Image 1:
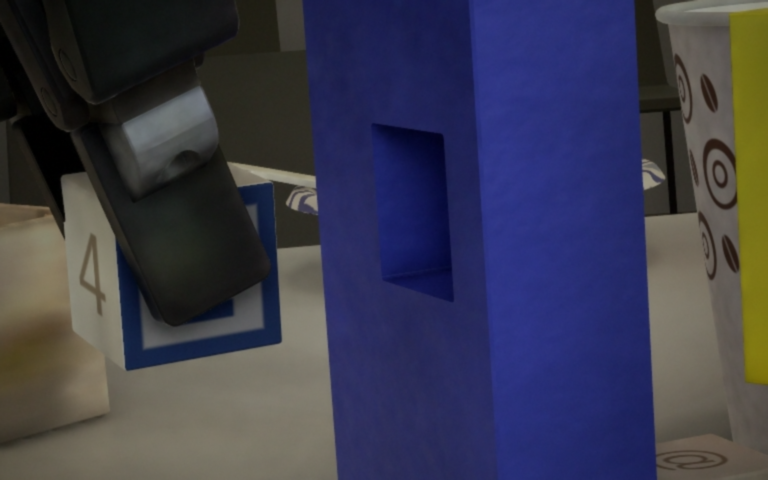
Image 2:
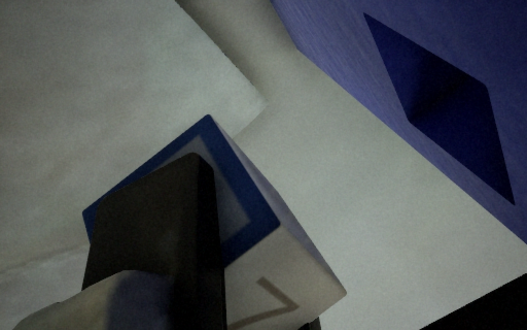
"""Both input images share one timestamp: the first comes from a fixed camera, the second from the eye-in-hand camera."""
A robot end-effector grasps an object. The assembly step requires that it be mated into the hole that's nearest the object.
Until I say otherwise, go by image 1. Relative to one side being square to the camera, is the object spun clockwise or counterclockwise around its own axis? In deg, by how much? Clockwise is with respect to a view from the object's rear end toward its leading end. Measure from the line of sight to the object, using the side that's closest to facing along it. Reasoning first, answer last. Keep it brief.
Across its leading end, its midline runs from (241, 166) to (251, 324)
Square to the camera, that would run from (234, 166) to (259, 327)
So it's rolled about 15° clockwise
Answer: clockwise, 15 degrees

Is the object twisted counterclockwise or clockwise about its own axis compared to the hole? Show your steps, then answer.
Across its leading end, its midline runs from (241, 166) to (251, 324)
Matched to the hole, that would run from (239, 166) to (254, 326)
So it's rolled about 5° clockwise
Answer: clockwise

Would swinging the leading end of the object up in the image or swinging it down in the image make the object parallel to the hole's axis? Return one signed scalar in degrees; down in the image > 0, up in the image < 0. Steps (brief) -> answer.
Leading end at (246, 246)
30 mm back along its center line: (91, 271)
If it were straight, that would be at (90, 268)
The difference has a component of 2.6 px down in the image
At about 5.6 px/mm, that's 2.6 / 5.6 = 0.5 mm
Its rear end leans asin(0.5 / 30) = 1° that way, so its leading end points up in the image
Answer: 1

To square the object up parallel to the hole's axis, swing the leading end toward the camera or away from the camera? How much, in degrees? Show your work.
Leading end at (246, 246)
30 mm back along its center line: (91, 271)
If it were straight, that would be at (90, 268)
The difference has a component of 0.6 px toward the camera
At about 1.55 px/mm, that's 0.6 / 1.55 = 0.4 mm
Its rear end leans asin(0.4 / 30) = 1° that way, so its leading end points away from the camera
Answer: toward, 1 degree

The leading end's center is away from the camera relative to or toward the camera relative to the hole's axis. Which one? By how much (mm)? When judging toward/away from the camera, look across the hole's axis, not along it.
away, 2.5 mm

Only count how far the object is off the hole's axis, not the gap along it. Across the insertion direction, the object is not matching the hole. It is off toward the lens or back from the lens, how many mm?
Back from the lens, 2.5 mm.
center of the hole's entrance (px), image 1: (411, 210)
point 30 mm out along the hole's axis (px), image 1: (265, 230)
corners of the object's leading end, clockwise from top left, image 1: (211, 153), (274, 181), (283, 344), (221, 306)
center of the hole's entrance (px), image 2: (438, 107)
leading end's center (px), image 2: (279, 203)
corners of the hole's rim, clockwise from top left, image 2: (361, 11), (486, 85), (515, 207), (408, 121)
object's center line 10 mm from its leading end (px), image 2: (236, 236)
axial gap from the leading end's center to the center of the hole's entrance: 33.1 mm
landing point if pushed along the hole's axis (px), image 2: (425, 93)
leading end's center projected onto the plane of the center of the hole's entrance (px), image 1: (407, 224)
